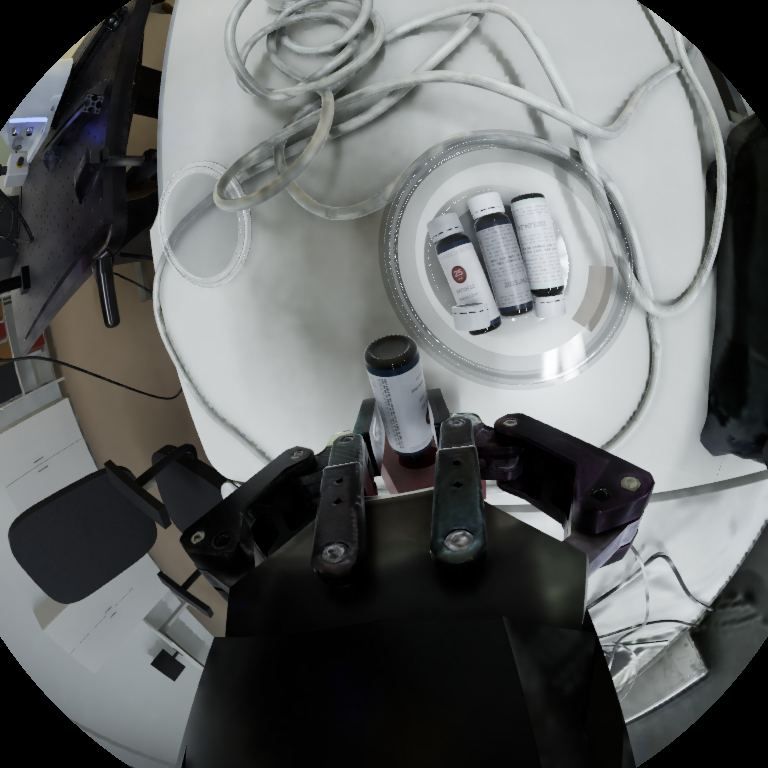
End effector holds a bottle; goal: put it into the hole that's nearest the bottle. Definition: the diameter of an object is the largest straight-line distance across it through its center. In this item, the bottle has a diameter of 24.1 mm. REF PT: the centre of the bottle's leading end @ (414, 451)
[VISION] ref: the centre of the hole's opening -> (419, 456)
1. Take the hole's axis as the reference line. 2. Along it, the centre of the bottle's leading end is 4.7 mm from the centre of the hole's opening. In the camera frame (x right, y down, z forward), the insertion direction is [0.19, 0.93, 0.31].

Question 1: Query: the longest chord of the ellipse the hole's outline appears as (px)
43
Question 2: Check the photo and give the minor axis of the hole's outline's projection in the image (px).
23
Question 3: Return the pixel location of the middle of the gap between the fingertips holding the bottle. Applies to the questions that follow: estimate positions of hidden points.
(405, 411)
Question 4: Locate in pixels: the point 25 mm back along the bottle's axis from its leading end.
(407, 421)
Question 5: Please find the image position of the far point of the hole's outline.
(417, 446)
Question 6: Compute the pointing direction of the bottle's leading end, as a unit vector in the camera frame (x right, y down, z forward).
[0.21, 0.76, 0.61]
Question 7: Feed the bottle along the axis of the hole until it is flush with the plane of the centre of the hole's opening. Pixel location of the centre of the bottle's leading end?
(415, 458)
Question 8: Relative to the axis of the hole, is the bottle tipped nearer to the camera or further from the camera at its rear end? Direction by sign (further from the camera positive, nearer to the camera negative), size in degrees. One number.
-20
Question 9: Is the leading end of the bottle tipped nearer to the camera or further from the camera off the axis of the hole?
Further
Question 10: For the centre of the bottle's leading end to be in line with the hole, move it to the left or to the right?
Right
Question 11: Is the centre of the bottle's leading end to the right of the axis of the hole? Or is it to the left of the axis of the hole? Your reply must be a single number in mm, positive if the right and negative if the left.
-3
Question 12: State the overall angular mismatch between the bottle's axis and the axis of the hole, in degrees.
20
